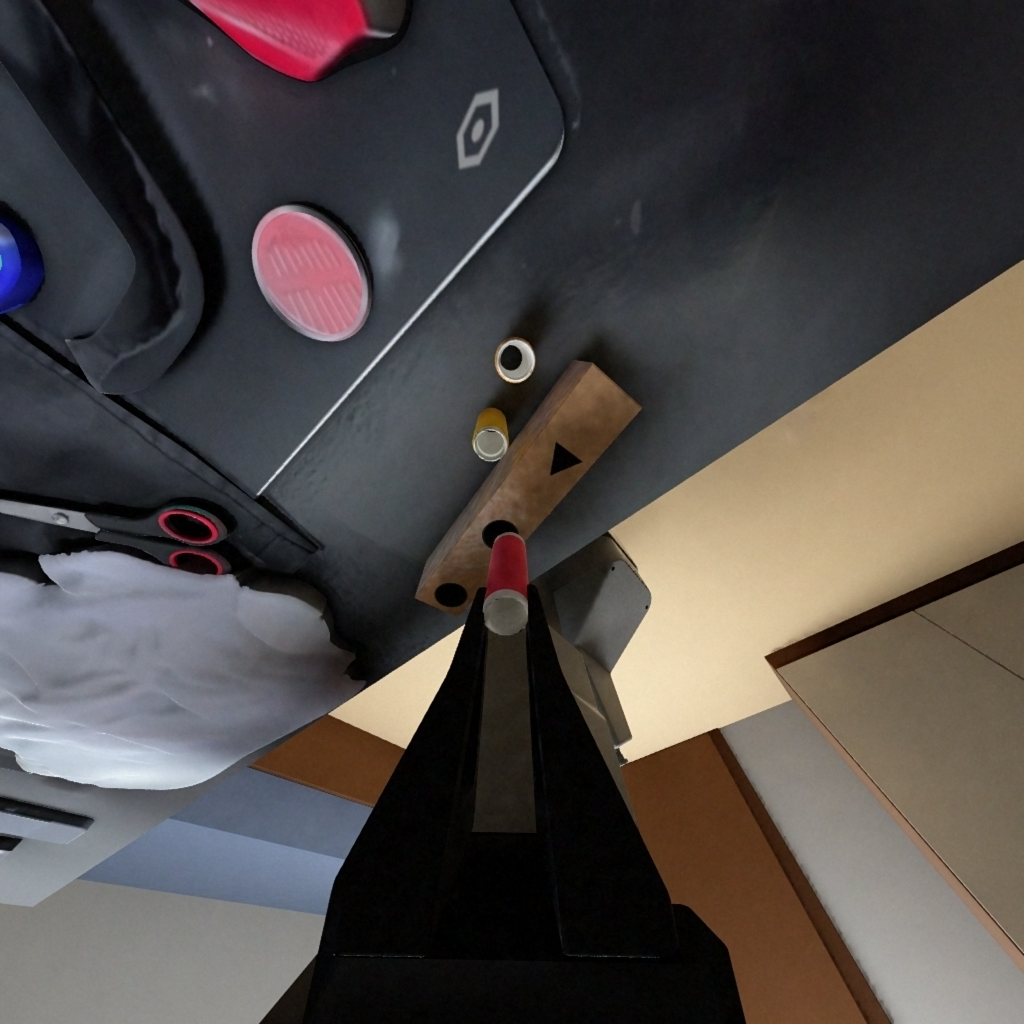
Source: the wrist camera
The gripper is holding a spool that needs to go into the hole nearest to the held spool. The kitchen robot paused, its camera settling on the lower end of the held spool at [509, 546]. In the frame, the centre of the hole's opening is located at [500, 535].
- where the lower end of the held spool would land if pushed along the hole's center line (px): [507, 518]
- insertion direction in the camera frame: [-0.05, -0.48, 0.88]
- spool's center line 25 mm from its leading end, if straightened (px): [511, 578]
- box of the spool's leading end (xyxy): [493, 531, 525, 560]
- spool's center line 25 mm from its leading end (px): [508, 570]

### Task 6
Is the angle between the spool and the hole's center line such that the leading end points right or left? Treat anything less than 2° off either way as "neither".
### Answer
right

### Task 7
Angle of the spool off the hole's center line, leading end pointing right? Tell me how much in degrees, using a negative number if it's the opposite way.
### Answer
3

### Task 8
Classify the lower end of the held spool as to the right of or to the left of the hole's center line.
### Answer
right

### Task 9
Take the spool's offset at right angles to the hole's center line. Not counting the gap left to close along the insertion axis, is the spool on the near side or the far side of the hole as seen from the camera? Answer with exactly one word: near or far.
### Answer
near

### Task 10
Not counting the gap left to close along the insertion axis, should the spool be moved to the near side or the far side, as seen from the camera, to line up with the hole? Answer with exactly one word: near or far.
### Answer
far

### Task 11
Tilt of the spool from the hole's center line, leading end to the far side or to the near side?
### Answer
far side

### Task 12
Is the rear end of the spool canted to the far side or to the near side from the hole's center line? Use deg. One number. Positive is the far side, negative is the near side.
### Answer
-10
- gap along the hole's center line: 30.4 mm
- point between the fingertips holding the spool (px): [507, 590]
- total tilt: 11°
